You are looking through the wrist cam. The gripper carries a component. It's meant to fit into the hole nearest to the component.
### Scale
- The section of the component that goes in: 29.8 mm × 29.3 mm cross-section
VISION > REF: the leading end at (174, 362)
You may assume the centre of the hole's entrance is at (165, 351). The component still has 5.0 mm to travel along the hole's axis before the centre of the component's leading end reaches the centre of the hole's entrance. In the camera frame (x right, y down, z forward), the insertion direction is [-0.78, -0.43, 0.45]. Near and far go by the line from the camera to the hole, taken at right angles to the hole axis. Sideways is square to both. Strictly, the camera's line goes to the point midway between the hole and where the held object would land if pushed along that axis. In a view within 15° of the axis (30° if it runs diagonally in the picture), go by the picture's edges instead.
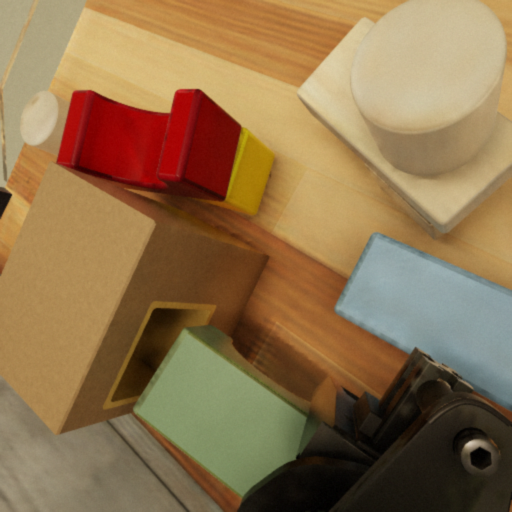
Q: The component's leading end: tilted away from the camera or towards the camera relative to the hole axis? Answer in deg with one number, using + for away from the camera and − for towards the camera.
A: -14
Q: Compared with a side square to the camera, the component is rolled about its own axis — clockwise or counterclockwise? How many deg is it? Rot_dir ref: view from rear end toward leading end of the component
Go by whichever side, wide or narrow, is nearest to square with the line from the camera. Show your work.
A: Across its leading end, its midline runs from (150, 400) to (198, 324)
Square to the camera, that would run from (145, 401) to (201, 325)
So it's rolled about 18° counterclockwise
Answer: Counterclockwise, 18 degrees
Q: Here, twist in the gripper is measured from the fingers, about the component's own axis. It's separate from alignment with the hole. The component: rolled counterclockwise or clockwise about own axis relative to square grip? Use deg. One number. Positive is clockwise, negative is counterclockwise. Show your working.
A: Across its leading end, its midline runs from (150, 400) to (198, 324)
Square in the fingers, that would run from (153, 398) to (195, 325)
So it's rolled about 8° clockwise
Answer: +8
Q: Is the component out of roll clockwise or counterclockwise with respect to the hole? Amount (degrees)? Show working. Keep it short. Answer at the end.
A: Across its leading end, its midline runs from (150, 400) to (198, 324)
Matched to the hole, that would run from (152, 398) to (196, 325)
So it's rolled about 7° clockwise
Answer: Clockwise, 7 degrees
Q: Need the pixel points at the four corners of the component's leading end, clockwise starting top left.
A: (182, 326), (210, 323), (167, 391), (129, 410)
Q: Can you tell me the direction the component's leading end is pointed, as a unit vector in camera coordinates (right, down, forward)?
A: [-0.82, -0.52, 0.23]
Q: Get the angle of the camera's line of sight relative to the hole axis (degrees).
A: 60 degrees
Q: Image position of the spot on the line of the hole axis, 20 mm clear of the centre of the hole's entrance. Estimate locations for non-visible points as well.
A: (208, 385)
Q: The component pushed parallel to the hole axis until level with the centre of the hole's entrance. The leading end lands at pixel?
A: (163, 354)
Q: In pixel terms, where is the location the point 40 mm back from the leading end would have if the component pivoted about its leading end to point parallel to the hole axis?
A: (270, 437)
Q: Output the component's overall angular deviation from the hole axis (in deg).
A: 14 degrees
